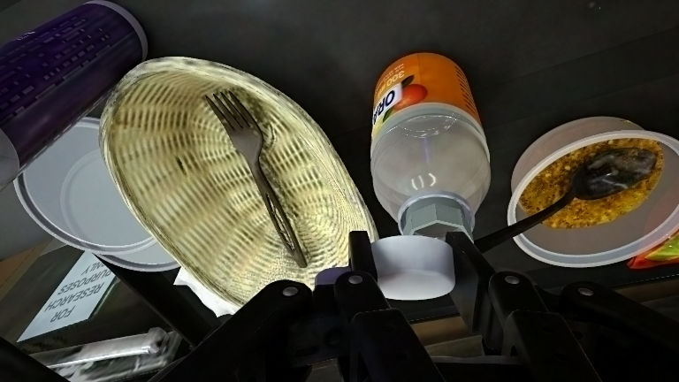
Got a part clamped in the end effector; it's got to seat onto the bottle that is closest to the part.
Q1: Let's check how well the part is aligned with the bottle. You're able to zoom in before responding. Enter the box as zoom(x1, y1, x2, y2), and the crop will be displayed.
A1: zoom(310, 100, 540, 330)
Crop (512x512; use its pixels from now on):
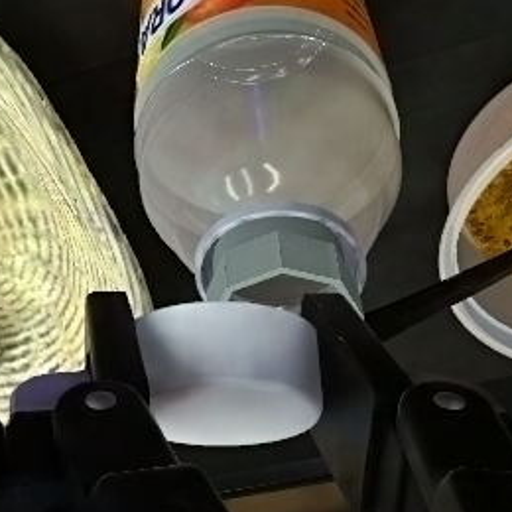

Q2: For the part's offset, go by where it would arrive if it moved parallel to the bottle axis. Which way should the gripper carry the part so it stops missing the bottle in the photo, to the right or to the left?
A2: It should carry it to the right.

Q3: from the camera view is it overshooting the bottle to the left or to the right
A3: to the left

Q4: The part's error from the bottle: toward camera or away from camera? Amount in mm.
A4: Toward camera, 10.6 mm.

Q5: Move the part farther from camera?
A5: Yes

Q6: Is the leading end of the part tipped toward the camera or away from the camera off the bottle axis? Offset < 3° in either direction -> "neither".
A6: toward

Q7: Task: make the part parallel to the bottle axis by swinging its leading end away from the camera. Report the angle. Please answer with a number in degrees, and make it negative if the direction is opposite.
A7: 21.4
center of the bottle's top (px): (285, 324)
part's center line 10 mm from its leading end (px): (219, 396)
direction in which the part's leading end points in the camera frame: [0.05, -0.87, 0.50]
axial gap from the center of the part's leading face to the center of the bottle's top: 1.29 cm
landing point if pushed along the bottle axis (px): (214, 289)
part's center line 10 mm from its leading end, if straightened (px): (220, 385)
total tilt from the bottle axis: 21.6°
